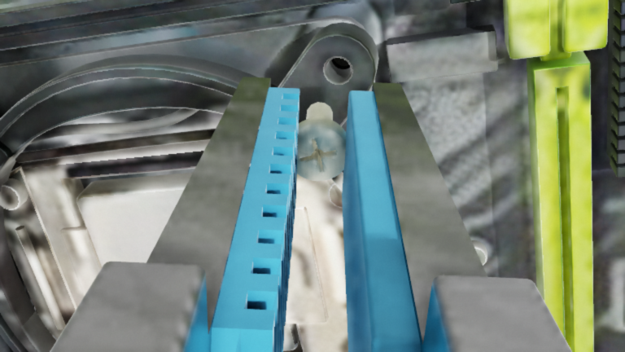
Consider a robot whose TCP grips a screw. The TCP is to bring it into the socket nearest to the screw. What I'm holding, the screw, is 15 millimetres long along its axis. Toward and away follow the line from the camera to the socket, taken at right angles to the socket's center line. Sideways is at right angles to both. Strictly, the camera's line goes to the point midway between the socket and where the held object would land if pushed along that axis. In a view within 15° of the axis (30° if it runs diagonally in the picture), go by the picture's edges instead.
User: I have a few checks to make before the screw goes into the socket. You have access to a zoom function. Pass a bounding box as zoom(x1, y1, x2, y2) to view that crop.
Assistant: zoom(240, 0, 400, 160)
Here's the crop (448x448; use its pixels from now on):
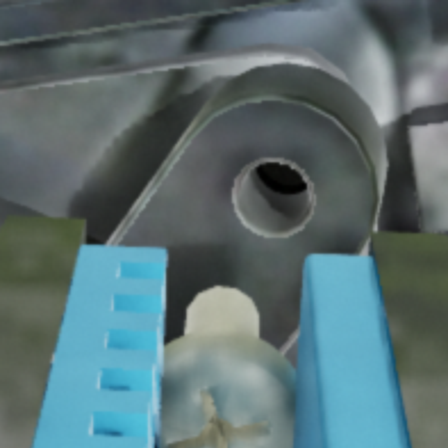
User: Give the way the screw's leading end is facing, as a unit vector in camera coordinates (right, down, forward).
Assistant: [0.02, -0.44, 0.90]
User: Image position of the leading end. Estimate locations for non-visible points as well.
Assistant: [222, 318]
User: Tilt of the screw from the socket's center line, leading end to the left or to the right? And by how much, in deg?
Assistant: Left, 7°
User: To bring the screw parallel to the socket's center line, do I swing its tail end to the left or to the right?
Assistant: Left
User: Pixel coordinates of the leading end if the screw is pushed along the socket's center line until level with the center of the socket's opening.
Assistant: [243, 265]
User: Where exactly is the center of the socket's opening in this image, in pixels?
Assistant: [273, 198]
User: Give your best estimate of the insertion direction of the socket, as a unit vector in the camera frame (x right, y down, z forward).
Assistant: [0.16, -0.45, 0.88]
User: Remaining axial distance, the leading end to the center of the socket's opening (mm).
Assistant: 8.3 mm
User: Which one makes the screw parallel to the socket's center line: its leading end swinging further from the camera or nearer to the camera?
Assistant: Nearer
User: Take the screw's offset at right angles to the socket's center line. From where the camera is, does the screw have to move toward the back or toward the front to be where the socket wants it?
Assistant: front
